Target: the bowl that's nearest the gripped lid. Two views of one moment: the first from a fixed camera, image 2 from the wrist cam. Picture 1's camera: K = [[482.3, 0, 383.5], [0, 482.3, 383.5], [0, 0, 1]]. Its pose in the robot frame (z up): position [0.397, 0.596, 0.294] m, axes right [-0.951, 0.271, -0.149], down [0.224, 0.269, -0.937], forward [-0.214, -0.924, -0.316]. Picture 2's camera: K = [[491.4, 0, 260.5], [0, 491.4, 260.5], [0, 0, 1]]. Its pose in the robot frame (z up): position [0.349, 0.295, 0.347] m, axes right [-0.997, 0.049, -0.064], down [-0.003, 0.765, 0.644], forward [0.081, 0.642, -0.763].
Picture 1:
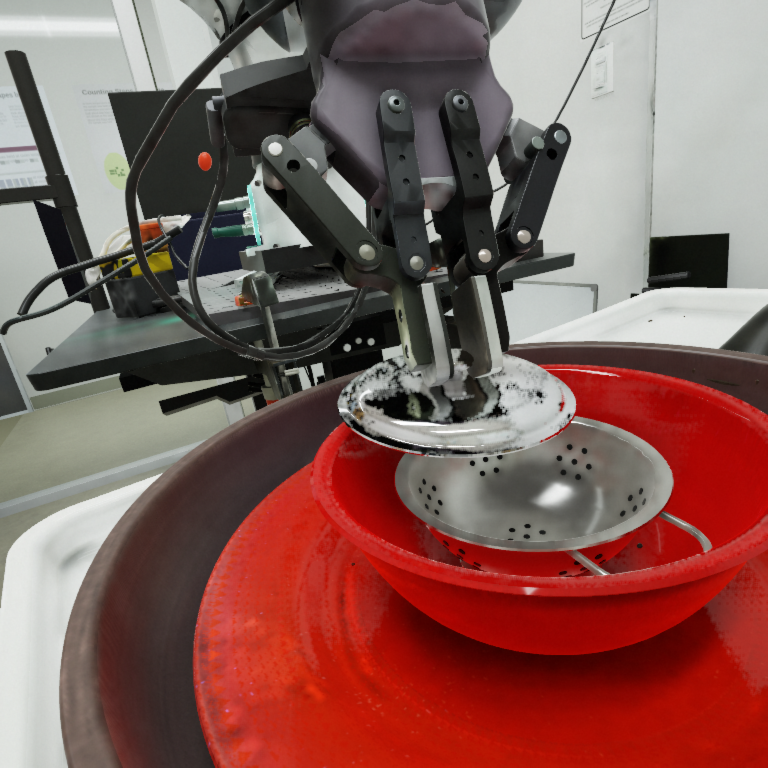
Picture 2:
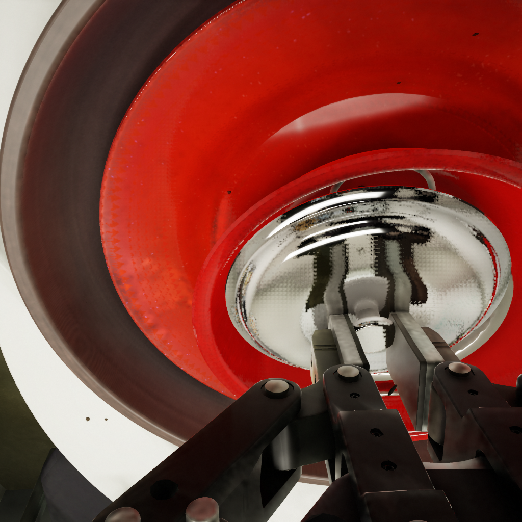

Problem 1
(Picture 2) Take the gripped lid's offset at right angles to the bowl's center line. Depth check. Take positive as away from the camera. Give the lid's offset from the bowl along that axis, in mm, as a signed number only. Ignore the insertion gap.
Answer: -32.5

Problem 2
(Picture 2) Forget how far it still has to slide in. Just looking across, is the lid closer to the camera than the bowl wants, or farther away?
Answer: closer

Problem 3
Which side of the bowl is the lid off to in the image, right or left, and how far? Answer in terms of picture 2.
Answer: Left, 8.4 mm

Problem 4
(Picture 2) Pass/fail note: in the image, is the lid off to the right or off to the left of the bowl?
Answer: Off to the left

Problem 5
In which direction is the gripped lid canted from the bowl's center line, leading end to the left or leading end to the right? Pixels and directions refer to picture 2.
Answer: left

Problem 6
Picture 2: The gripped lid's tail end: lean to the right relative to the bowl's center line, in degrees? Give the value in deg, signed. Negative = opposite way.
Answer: 2

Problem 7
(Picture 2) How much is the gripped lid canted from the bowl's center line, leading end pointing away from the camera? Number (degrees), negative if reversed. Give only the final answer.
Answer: -6

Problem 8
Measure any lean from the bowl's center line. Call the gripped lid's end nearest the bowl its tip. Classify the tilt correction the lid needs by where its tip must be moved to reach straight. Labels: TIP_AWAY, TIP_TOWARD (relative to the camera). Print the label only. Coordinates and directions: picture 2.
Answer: TIP_AWAY
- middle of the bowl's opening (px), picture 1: (524, 432)
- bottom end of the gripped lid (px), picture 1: (452, 396)
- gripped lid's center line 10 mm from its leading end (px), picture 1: (452, 374)
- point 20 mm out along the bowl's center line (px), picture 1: (521, 382)
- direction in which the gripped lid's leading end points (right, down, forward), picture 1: [0.06, 0.92, 0.39]
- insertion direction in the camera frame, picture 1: [0.15, 0.94, 0.32]
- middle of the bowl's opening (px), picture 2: (393, 335)
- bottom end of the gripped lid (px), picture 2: (363, 296)
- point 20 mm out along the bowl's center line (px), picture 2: (400, 376)
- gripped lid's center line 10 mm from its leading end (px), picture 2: (368, 318)
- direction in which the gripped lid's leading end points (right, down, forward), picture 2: [-0.01, -0.72, 0.70]
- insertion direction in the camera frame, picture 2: [0.06, -0.64, 0.76]
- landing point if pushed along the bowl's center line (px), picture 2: (361, 279)
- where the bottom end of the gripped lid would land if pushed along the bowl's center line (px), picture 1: (455, 415)

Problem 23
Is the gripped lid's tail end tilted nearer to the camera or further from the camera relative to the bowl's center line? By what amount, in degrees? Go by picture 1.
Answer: nearer, 4°
